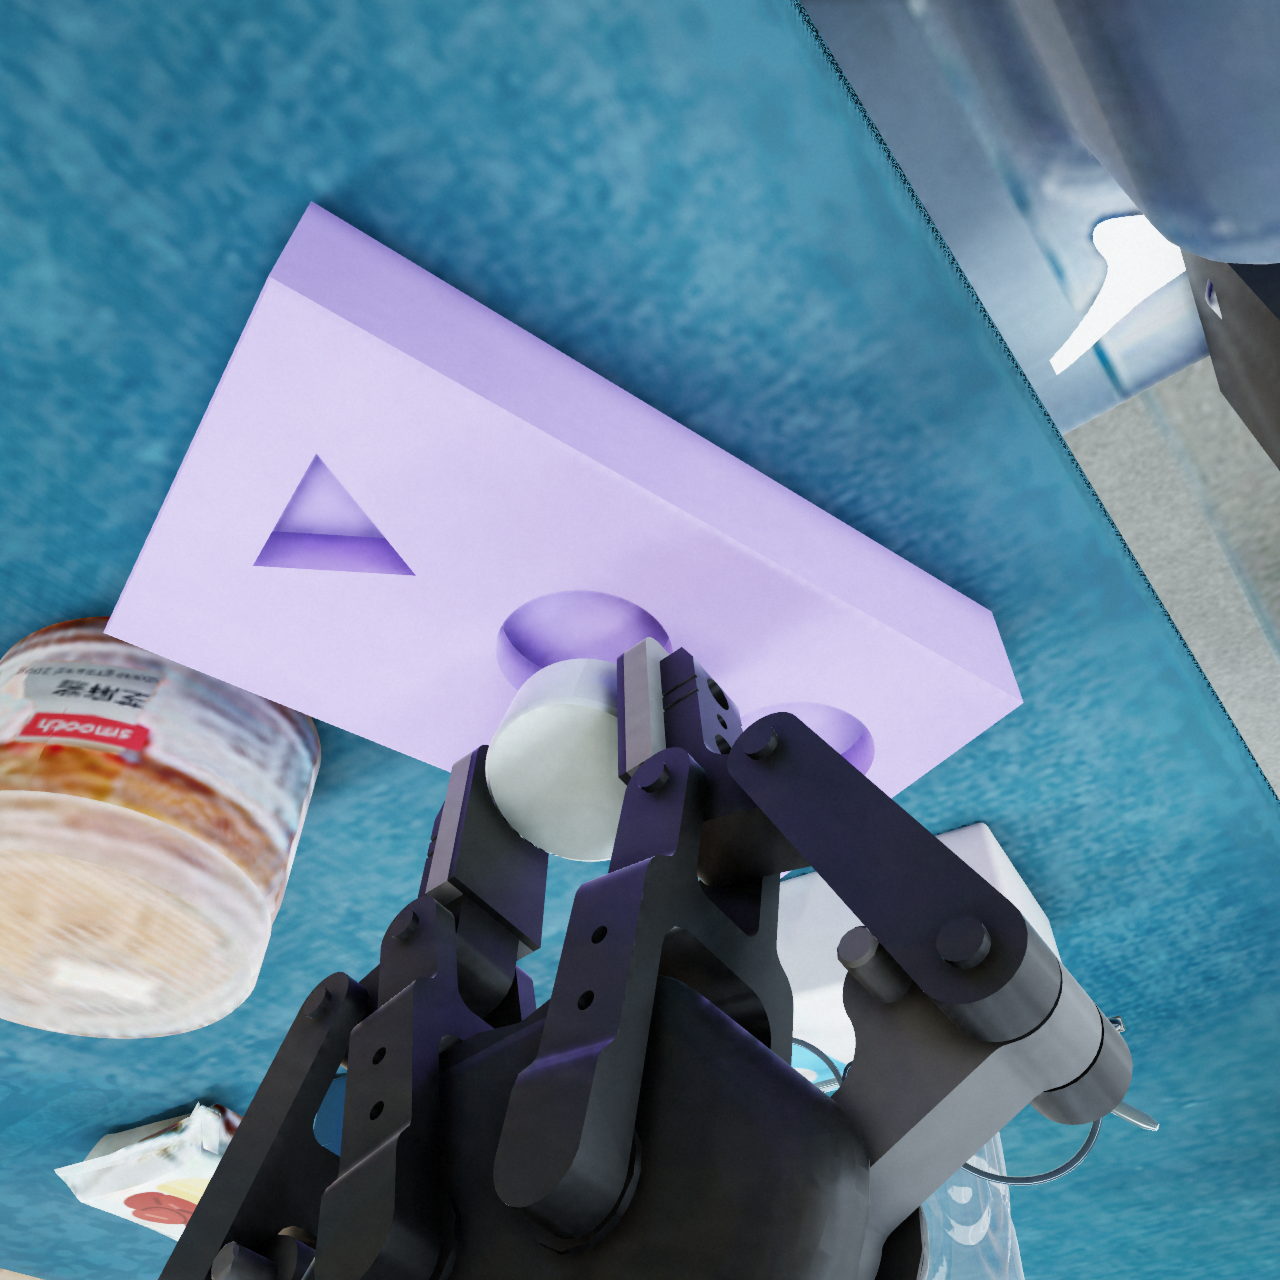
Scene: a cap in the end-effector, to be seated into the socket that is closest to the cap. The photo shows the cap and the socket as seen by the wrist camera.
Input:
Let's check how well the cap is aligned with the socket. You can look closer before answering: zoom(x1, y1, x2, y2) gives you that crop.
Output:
zoom(370, 490, 750, 870)
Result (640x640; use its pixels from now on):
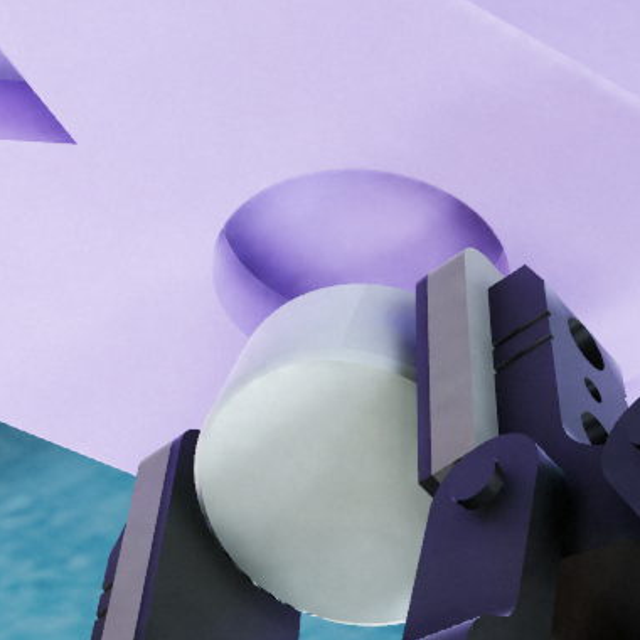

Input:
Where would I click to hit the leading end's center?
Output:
(376, 417)

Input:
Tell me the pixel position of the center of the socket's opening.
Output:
(361, 279)

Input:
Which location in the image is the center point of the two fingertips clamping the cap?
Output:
(357, 437)

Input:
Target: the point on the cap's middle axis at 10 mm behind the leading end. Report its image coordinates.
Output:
(360, 459)

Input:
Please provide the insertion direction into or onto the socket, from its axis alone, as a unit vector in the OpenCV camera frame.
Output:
[0.00, -0.69, 0.72]

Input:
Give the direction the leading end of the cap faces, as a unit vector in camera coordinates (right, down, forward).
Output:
[0.13, -0.37, 0.92]

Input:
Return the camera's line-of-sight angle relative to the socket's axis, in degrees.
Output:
44.9

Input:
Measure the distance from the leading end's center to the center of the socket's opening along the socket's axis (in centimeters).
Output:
2.05

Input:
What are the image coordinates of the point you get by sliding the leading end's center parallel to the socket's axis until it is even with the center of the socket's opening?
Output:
(381, 292)

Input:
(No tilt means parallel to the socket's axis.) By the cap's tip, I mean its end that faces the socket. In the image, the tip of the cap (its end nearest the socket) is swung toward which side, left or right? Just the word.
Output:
right

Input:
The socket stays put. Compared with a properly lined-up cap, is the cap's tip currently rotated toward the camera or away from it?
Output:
The tip is rotated 21.3° away from the camera.

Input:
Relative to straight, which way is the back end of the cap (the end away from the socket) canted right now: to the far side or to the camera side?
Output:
Camera side

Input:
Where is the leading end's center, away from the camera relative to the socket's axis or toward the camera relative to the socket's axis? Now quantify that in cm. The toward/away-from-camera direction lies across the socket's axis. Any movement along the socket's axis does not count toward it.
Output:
0.21 cm away

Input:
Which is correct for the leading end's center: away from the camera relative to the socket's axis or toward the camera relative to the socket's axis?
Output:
away

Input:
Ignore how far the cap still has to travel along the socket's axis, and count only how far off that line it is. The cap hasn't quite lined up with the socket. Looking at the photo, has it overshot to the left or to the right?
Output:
It has overshot to the right.

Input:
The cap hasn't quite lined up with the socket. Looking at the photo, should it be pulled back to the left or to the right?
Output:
It should be pulled back to the left.
